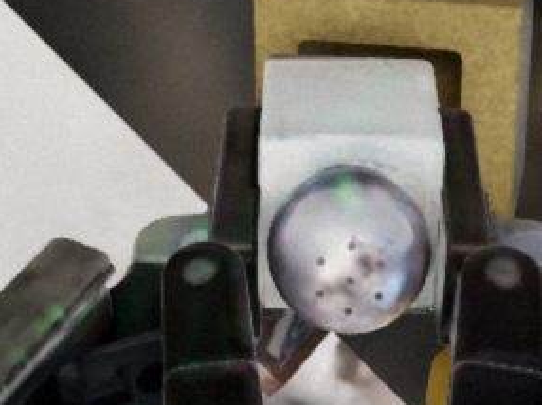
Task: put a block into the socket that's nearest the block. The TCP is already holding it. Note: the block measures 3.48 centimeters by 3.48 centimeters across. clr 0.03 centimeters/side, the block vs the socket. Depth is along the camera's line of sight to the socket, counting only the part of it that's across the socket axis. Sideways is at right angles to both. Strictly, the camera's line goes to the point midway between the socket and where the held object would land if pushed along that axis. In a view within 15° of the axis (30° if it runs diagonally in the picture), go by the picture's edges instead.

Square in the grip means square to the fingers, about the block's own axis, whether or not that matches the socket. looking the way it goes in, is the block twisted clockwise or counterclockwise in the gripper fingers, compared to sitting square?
clockwise

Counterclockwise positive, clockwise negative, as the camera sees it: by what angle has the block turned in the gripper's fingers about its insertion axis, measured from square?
-2°

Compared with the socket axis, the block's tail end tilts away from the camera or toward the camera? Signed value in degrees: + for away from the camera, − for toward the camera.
-13

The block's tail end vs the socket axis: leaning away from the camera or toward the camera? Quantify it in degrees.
13° toward

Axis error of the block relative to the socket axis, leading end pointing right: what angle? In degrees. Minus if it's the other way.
-8

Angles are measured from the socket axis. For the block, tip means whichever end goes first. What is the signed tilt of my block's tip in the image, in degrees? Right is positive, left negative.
-8°

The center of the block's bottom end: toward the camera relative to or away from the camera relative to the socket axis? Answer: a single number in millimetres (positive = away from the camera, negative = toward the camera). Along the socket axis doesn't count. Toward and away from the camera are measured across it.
2.9

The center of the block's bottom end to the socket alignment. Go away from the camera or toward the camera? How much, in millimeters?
2.9 mm toward
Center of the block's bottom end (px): [345, 136]
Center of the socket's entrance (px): [377, 122]
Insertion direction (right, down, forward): [0.24, -0.29, 0.93]
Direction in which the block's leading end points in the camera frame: [0.01, -0.16, 0.99]
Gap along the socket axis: 7.4 mm
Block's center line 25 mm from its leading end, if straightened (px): [315, 186]
